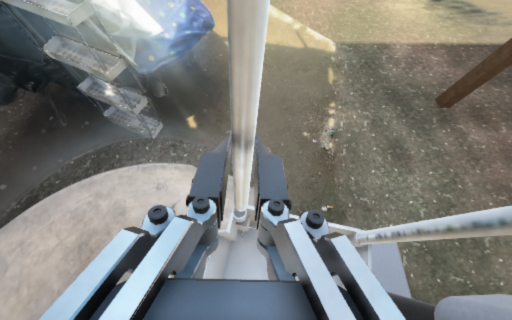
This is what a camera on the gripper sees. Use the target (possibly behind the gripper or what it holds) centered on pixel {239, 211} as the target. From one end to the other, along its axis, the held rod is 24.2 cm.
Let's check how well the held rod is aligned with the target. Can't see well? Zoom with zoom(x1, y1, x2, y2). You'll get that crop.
zoom(190, 170, 290, 270)
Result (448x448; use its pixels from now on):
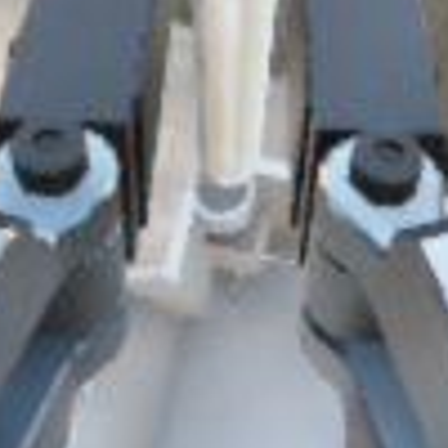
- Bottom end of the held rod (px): [227, 158]
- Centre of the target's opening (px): [220, 186]
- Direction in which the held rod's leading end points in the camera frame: [-0.07, 0.54, 0.84]
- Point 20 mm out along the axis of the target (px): [218, 172]
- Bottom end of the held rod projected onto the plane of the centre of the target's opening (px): [229, 185]
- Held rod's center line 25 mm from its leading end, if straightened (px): [226, 135]
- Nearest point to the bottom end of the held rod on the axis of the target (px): [217, 159]
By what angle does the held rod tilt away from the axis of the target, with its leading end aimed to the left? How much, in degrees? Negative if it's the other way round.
1.3
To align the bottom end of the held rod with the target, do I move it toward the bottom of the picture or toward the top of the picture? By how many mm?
0.2 mm down
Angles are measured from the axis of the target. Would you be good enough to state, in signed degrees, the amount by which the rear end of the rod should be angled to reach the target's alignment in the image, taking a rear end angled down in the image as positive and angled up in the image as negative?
+9.4°
